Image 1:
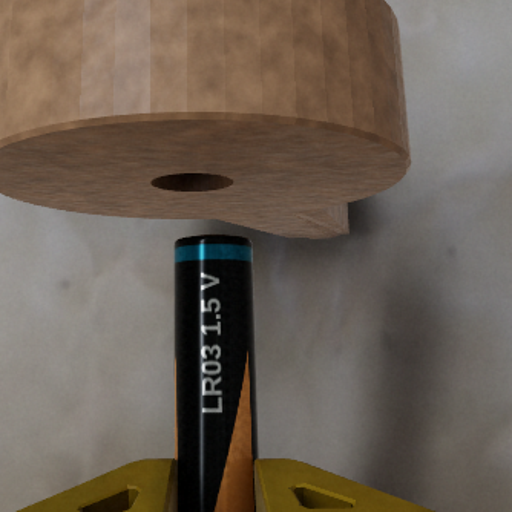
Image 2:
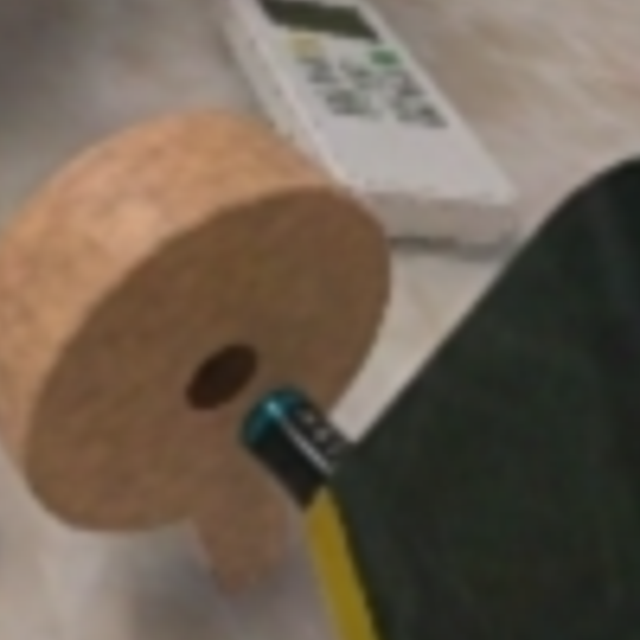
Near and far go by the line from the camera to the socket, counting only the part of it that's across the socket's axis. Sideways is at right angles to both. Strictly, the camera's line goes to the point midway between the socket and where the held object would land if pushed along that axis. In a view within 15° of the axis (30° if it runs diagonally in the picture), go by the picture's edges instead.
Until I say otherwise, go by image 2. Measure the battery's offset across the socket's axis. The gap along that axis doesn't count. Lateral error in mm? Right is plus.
1.2 mm
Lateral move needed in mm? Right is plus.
-1.2 mm
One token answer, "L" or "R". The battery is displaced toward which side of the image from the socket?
R
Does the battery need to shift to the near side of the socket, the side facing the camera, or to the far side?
near
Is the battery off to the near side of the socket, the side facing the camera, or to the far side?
far
